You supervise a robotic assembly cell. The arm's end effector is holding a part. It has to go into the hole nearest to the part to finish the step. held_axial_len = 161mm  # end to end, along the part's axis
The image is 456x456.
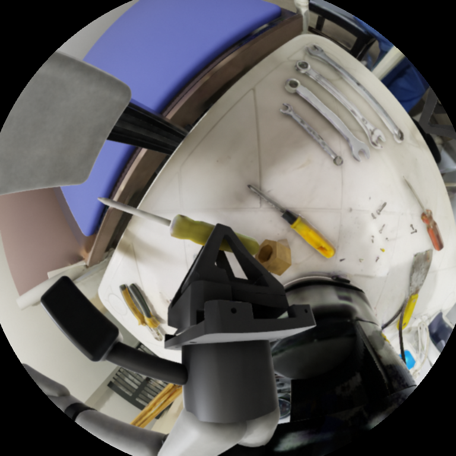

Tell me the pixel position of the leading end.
(256, 248)

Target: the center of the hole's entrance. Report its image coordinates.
(265, 253)

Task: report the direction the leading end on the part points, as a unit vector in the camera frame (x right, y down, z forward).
[0.88, 0.29, 0.39]

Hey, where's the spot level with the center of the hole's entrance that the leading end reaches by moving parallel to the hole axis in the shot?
(265, 253)

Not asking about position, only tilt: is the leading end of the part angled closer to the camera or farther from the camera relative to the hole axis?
closer

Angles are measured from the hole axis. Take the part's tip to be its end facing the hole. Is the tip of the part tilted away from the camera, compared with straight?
No

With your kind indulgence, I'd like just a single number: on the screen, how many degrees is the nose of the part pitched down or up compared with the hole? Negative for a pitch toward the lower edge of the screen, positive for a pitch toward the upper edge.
+9.3°
